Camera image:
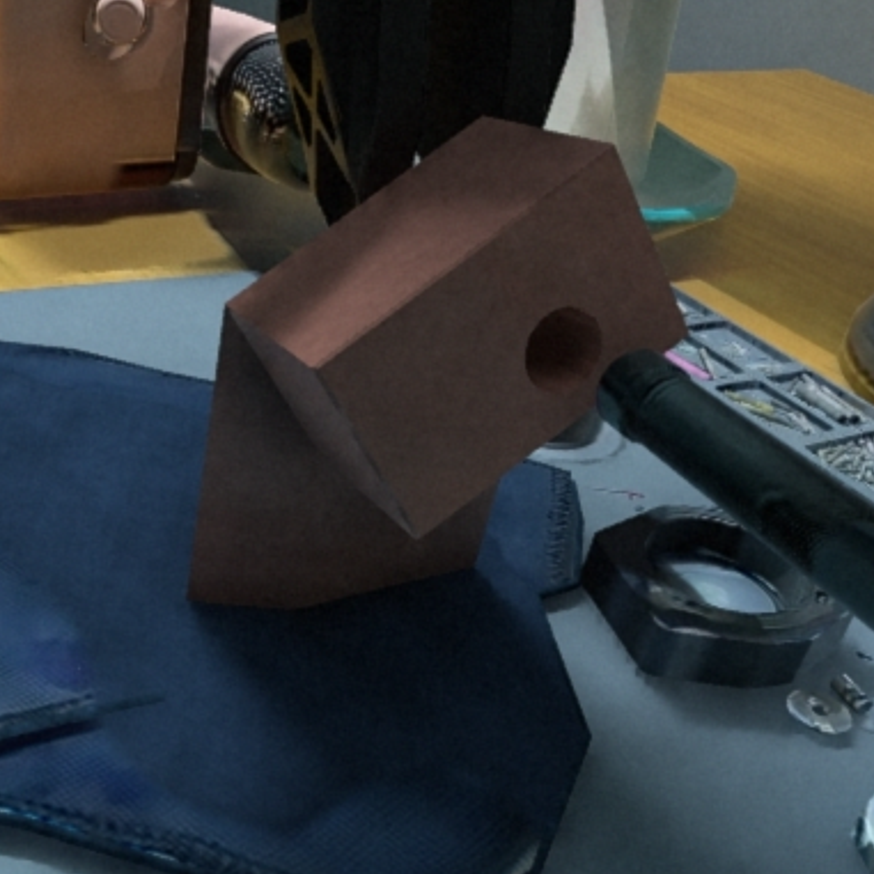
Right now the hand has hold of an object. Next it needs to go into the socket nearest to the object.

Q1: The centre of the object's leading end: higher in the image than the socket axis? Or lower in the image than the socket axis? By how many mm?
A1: lower, 0.3 mm
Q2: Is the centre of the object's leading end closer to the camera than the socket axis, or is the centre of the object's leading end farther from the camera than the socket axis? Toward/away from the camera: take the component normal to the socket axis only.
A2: farther
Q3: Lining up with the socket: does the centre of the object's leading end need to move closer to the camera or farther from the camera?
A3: closer
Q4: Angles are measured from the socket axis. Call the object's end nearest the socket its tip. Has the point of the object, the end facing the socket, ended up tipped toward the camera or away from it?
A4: Toward the camera
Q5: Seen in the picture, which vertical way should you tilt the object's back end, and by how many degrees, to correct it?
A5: Up, 7°
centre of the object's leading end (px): (629, 385)
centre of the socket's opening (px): (563, 350)
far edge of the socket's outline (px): (596, 366)
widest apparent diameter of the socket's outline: 91 px
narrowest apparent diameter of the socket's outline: 72 px
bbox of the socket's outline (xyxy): [524, 305, 602, 394]
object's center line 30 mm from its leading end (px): (782, 499)
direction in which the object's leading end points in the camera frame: [-0.35, -0.50, 0.79]
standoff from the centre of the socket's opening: 7.7 mm
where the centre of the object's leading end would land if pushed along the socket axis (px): (595, 368)
